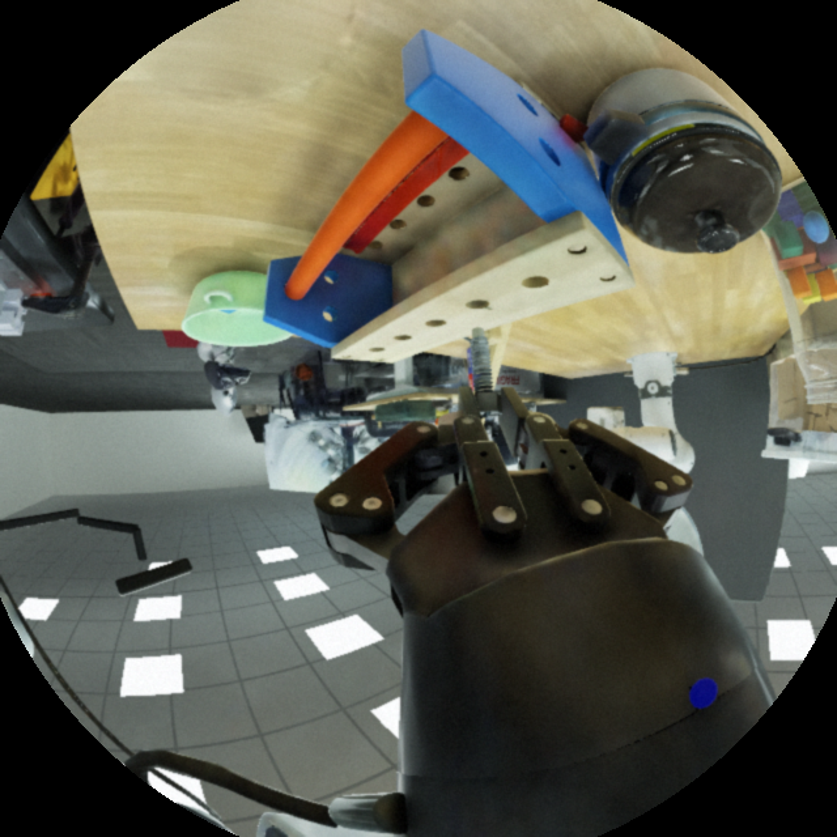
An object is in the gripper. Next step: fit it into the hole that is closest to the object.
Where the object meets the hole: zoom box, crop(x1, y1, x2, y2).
crop(390, 280, 530, 420)
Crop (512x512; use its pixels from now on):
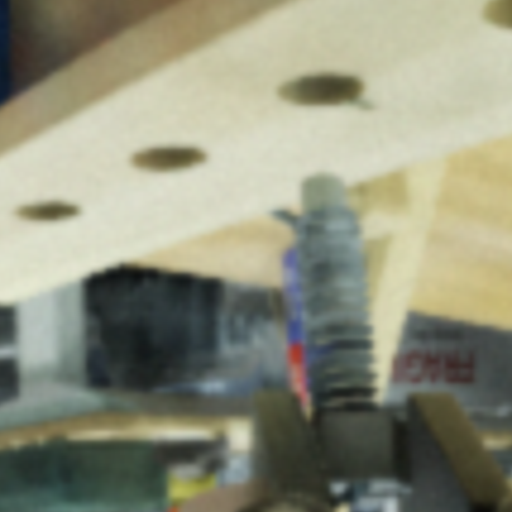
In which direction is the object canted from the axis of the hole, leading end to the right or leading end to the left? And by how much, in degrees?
1 degree left
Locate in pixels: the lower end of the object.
(321, 181)
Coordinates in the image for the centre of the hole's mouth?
(321, 91)
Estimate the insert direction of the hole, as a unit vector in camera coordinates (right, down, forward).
[-0.05, -1.00, 0.03]
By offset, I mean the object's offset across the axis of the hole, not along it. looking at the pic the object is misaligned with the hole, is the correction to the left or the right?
to the right
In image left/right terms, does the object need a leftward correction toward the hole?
No
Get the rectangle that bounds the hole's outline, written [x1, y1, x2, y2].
[277, 74, 366, 107]
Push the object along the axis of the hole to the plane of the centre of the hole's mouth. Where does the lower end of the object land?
(314, 101)
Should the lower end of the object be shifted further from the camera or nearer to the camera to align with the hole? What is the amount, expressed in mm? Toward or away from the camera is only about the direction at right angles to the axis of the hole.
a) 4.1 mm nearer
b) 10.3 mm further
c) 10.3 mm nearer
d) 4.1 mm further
a
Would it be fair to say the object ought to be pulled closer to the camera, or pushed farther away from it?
pulled
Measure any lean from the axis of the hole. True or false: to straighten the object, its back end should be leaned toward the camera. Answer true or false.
false
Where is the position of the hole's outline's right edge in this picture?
(366, 88)
